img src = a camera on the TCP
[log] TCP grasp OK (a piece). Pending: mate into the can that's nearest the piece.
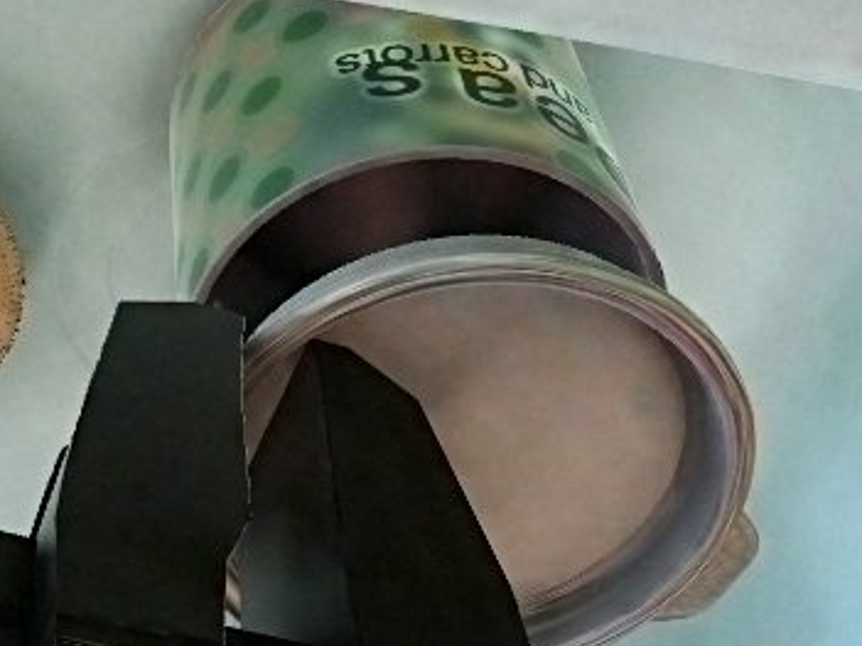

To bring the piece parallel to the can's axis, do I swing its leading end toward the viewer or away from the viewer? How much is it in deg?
toward, 1°

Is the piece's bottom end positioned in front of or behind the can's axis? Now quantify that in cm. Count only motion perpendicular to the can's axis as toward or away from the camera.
in front, 0.5 cm

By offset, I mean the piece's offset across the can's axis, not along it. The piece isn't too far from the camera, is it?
No, it isn't.

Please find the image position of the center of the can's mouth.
(425, 356)

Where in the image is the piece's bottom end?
(456, 441)

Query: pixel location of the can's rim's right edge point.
(657, 305)

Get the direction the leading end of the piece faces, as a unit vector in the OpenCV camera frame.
[-0.06, -0.62, 0.78]

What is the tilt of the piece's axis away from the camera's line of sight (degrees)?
42°

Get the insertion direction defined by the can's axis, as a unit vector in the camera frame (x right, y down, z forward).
[-0.07, -0.64, 0.77]

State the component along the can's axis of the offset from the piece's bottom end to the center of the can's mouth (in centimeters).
2.2 cm

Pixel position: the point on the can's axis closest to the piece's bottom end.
(451, 476)

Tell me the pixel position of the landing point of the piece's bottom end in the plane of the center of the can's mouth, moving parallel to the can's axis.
(429, 322)

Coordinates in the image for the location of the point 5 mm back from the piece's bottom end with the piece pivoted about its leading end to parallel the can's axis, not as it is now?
(462, 471)
